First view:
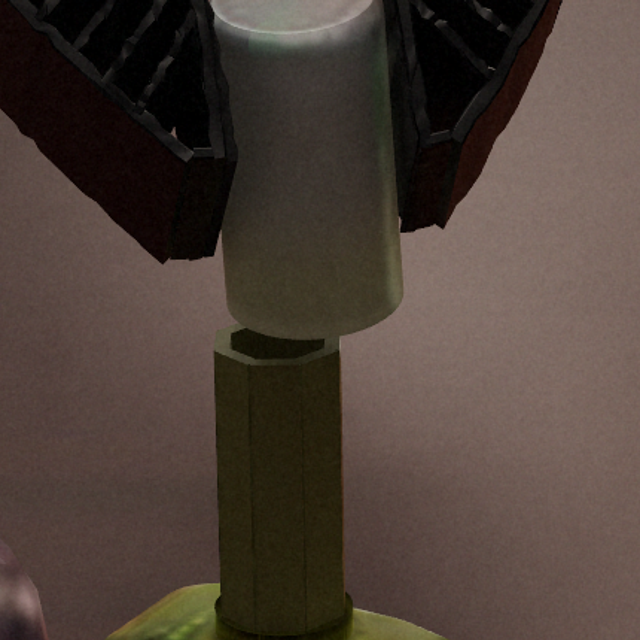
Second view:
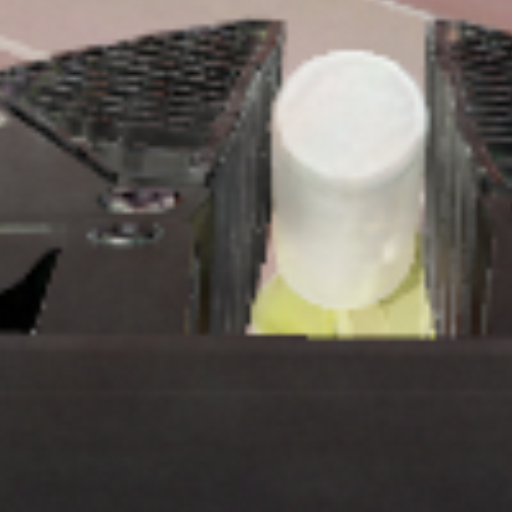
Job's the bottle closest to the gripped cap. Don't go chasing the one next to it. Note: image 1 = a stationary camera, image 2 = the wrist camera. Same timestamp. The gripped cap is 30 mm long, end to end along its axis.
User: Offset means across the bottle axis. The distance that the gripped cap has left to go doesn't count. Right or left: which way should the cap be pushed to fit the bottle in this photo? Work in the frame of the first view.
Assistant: It should be pushed to the left.
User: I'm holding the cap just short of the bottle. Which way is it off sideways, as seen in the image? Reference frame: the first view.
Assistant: Right.
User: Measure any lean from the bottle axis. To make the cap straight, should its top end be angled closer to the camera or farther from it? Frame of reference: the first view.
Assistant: It should be angled farther from the camera.
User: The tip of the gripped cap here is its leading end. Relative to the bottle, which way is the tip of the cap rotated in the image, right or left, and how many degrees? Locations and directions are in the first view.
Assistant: Right, 3 degrees
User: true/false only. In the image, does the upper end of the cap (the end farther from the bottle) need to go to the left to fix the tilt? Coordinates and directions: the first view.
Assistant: false
